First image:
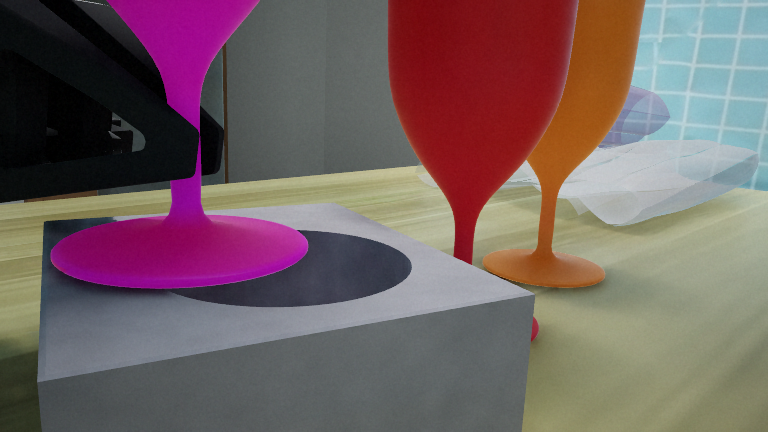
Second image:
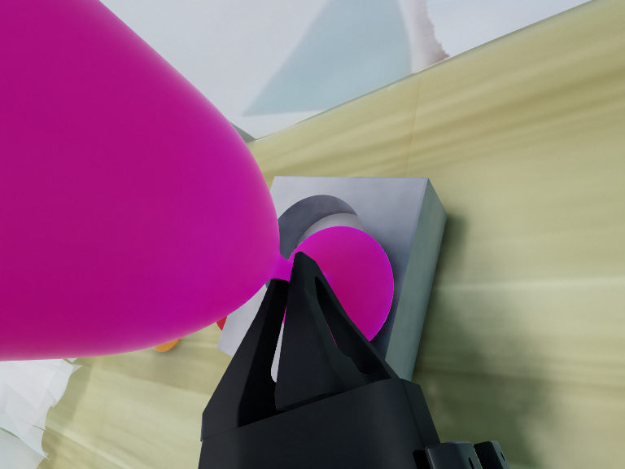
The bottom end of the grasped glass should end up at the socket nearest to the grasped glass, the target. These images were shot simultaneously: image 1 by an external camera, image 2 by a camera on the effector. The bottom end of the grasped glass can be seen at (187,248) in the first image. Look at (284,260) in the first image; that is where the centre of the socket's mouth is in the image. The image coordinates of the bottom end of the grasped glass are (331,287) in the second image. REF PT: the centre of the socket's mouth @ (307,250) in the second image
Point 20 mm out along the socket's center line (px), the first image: (284,197)
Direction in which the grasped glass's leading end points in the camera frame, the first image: [-0.04, 0.98, 0.22]
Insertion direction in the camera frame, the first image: [-0.04, 0.98, 0.21]
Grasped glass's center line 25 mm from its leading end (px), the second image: (307,278)
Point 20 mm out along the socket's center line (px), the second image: (289,241)
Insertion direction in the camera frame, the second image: [0.54, 0.32, 0.78]
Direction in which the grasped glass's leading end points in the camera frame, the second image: [0.54, 0.32, 0.78]
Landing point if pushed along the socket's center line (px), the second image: (332,287)
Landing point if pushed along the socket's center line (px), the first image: (187,252)
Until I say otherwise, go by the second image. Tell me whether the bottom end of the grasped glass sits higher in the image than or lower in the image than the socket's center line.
Lower
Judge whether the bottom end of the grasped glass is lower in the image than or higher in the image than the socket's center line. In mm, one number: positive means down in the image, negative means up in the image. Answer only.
15.1
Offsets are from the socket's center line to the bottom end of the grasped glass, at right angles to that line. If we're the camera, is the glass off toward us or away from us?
toward us
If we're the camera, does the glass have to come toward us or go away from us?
away from us
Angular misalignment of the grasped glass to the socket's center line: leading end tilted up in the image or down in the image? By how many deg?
0.3 degrees down
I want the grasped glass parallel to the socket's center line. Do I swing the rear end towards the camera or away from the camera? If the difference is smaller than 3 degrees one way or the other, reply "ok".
ok
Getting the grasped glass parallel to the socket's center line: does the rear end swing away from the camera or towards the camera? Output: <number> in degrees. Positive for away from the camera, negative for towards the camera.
-0.2
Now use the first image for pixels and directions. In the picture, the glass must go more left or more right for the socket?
More right
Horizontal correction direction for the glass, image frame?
right
